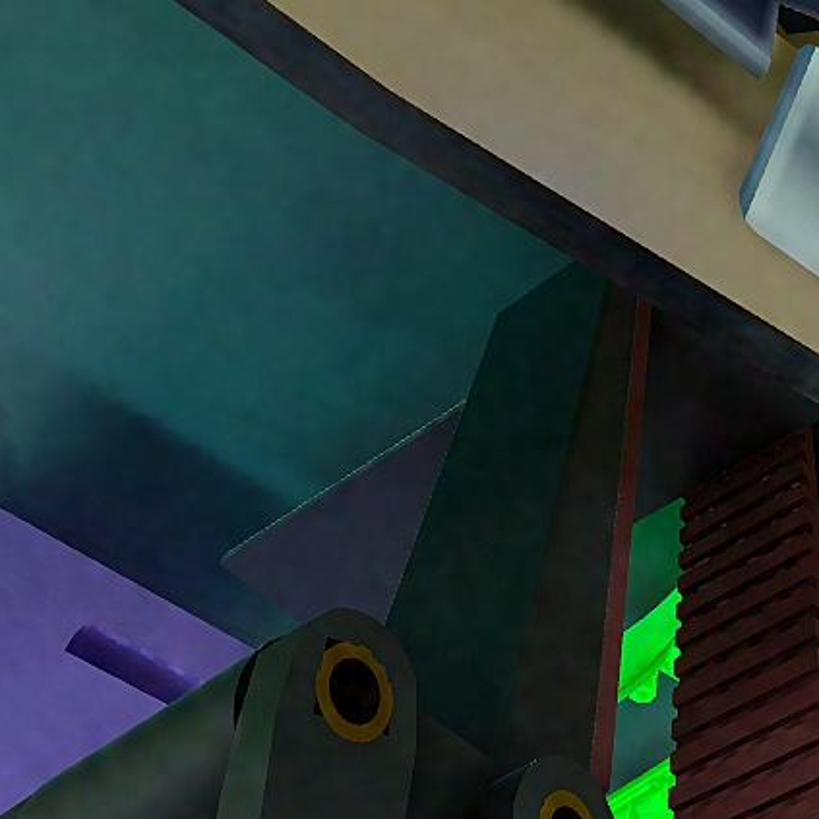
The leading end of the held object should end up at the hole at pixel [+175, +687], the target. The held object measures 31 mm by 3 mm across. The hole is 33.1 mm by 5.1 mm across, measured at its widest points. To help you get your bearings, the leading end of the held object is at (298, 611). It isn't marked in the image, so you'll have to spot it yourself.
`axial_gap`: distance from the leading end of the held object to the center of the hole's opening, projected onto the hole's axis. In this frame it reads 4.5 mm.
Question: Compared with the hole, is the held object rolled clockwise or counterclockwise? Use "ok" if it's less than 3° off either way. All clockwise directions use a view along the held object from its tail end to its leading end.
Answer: ok
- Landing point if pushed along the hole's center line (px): (284, 619)
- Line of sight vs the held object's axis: 45°
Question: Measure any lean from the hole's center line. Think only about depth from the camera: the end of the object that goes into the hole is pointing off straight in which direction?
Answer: Toward the camera
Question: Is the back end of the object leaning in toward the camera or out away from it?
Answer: away
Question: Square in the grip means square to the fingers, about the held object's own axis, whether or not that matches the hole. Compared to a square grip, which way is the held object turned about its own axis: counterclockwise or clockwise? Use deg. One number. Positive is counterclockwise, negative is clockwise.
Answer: -1
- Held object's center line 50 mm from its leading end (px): (531, 472)
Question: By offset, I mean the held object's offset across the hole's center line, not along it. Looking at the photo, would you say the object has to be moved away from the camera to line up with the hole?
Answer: No
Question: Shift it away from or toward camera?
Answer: Toward
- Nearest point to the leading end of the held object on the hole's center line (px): (188, 679)
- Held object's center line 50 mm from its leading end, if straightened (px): (482, 502)
